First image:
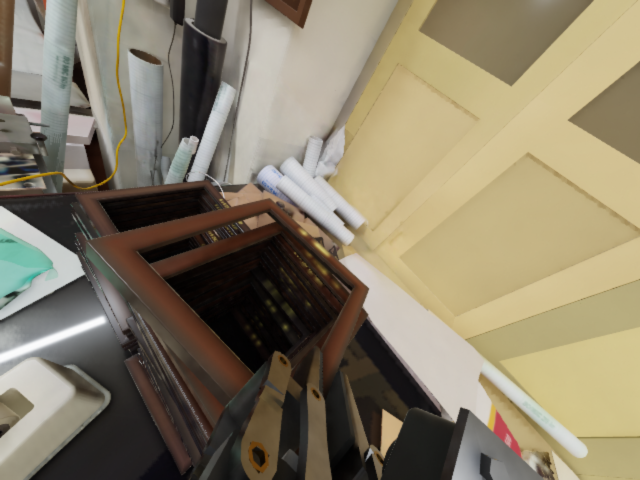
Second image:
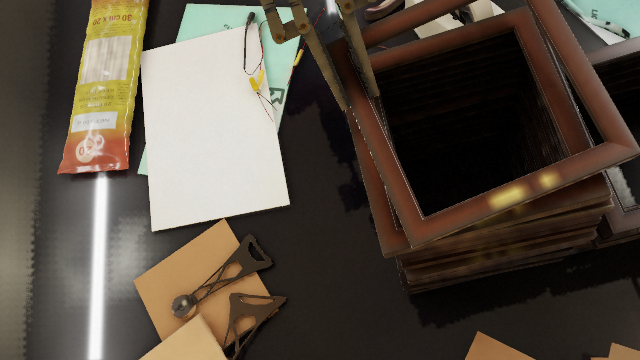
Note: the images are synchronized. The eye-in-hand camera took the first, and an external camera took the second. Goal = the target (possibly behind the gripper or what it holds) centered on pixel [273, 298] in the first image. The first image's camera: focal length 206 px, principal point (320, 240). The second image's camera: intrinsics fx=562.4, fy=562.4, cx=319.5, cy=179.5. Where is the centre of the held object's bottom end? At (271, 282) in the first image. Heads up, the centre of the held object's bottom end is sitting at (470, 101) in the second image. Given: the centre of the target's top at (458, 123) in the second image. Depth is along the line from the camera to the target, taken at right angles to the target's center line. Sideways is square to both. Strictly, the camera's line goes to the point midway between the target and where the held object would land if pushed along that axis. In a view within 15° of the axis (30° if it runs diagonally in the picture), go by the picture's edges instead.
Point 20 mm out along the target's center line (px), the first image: (280, 289)
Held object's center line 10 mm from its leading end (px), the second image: (471, 96)
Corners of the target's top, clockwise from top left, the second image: (333, 65), (527, 4), (612, 194), (382, 254)
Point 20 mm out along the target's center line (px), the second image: (458, 112)
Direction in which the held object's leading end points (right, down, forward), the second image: [0.18, 0.22, 0.96]
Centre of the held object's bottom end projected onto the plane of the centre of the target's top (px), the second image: (469, 114)
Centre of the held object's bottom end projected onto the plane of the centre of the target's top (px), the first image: (263, 293)
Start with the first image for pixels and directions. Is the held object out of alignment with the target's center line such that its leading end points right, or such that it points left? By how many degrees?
Left, 2°
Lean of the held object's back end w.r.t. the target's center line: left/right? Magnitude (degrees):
Right, 2°
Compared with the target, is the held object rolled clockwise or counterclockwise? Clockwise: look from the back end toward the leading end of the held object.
Counterclockwise
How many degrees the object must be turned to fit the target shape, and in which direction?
8° clockwise
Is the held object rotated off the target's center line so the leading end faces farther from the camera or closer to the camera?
Closer
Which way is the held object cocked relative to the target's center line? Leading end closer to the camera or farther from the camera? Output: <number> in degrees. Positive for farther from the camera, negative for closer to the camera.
-8
